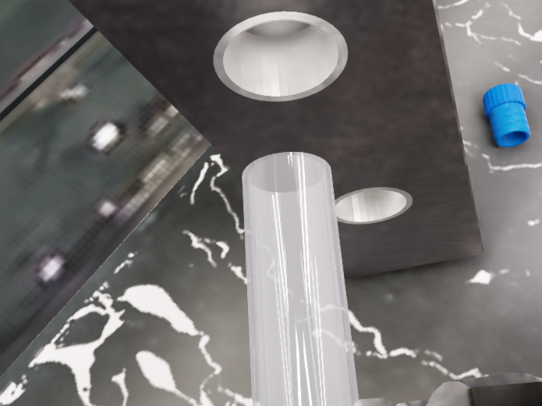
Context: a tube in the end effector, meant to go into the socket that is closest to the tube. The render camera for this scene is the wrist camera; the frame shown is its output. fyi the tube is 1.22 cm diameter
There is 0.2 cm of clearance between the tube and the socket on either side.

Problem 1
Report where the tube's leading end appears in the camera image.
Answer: [286, 175]

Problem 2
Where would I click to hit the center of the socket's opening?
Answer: [280, 61]

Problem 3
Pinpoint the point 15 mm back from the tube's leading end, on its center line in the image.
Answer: [295, 279]

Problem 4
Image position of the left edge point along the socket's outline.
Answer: [223, 66]

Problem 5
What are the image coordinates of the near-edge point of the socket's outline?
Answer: [277, 19]

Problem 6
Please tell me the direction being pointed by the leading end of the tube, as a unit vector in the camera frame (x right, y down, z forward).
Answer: [-0.07, -0.89, 0.45]

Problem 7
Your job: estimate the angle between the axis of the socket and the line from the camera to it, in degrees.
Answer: 50°

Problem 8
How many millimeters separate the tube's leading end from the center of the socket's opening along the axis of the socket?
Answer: 15 mm

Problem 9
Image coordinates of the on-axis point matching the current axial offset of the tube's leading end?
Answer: [289, 155]

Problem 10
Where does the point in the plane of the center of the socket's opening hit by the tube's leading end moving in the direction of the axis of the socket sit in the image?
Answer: [279, 84]

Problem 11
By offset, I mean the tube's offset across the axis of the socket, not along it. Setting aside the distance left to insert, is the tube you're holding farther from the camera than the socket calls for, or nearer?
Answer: Farther

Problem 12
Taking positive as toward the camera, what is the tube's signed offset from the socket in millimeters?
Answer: -5 mm

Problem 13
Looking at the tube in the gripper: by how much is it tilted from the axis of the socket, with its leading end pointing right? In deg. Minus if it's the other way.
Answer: 0

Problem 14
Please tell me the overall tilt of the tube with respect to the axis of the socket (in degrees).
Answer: 0°
